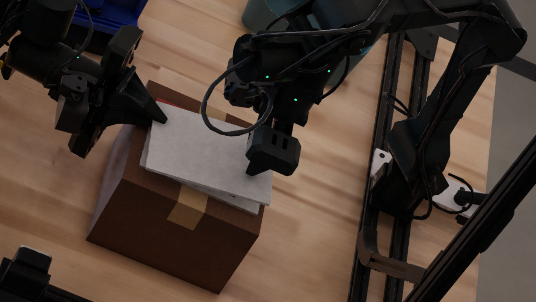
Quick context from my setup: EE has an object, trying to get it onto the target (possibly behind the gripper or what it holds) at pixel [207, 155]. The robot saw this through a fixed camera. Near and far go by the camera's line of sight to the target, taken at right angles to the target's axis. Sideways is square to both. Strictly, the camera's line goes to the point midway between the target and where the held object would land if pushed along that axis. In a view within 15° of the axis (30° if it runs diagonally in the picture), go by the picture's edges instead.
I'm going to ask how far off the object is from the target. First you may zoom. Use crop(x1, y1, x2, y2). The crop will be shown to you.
crop(80, 62, 320, 302)
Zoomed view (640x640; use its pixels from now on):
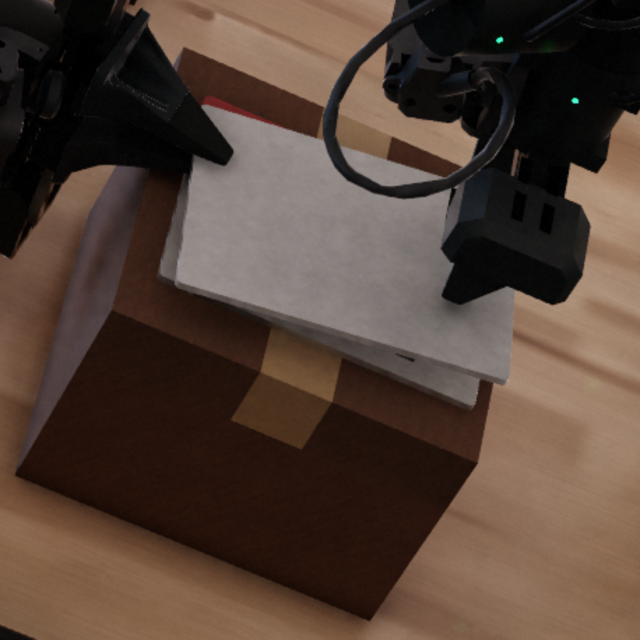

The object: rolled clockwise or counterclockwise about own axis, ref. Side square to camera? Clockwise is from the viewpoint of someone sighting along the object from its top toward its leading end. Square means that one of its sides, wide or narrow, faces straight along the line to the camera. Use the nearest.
counterclockwise

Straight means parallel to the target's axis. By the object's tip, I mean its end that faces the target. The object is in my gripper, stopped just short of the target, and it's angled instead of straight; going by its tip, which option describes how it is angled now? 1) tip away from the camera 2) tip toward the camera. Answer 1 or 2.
2

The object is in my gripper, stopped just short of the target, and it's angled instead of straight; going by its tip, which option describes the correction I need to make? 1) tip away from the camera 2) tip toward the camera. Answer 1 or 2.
1

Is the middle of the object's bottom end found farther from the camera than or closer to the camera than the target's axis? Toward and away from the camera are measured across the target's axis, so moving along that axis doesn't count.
closer

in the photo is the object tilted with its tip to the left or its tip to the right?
right

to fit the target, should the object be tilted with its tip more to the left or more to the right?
left

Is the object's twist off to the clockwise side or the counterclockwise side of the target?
counterclockwise

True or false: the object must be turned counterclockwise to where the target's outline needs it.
False
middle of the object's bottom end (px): [350, 246]
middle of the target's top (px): [339, 248]
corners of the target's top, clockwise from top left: [206, 92], [511, 223], [475, 408], [157, 274]
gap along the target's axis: 21 mm
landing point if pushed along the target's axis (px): [333, 274]
